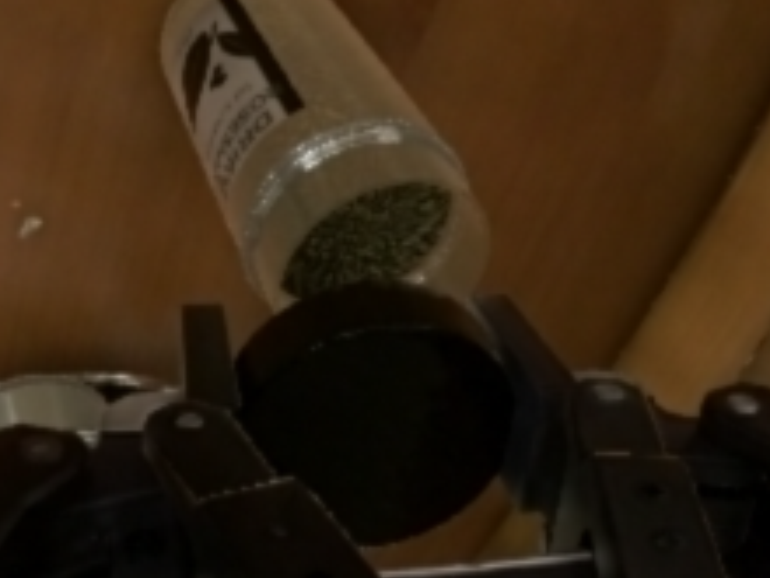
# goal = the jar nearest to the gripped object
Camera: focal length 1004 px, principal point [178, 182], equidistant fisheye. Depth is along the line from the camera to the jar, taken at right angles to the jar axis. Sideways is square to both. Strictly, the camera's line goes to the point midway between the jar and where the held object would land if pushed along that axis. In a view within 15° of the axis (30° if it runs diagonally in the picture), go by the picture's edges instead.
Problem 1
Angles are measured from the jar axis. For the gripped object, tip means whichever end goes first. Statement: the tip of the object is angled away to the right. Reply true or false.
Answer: true
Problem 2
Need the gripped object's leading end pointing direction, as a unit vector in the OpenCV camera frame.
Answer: [-0.05, -0.44, 0.90]
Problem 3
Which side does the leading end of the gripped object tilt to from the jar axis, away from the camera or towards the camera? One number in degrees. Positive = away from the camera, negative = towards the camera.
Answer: 12.4
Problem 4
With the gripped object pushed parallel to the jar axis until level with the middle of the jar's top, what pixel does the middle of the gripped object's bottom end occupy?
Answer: [325, 323]
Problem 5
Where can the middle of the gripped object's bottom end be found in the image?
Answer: [360, 398]
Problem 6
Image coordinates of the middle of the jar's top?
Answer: [385, 274]
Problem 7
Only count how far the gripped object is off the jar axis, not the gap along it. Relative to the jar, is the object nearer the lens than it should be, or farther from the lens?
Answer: Farther
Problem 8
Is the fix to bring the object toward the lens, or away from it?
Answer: Toward the lens, 3.9 mm.
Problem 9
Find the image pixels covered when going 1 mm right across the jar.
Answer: 5.9
